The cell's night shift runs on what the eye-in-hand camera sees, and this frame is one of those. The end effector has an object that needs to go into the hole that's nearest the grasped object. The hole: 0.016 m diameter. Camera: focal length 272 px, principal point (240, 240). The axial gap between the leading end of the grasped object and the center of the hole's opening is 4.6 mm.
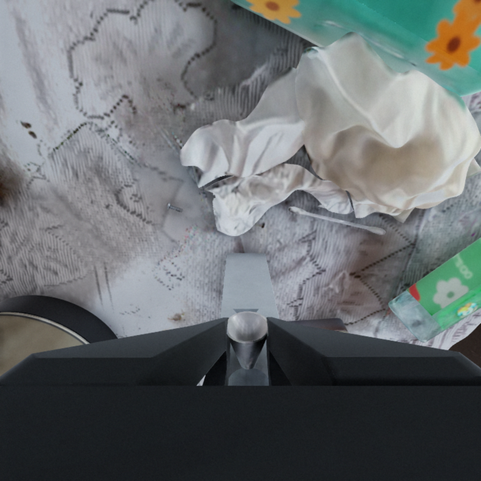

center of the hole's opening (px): (248, 384)
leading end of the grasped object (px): (247, 363)
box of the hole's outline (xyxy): [227, 367, 270, 404]
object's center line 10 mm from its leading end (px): (248, 344)
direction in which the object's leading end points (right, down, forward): [0.01, 0.91, 0.43]
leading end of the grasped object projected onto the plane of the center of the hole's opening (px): (247, 372)
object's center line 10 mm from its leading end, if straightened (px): (248, 342)
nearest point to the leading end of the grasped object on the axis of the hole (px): (249, 375)
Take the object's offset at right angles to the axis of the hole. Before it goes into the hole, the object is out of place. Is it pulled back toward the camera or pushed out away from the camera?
Pushed out
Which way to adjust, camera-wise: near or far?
Near.
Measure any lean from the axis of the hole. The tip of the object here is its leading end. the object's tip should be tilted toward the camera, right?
yes
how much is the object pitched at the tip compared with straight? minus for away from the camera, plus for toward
-4°
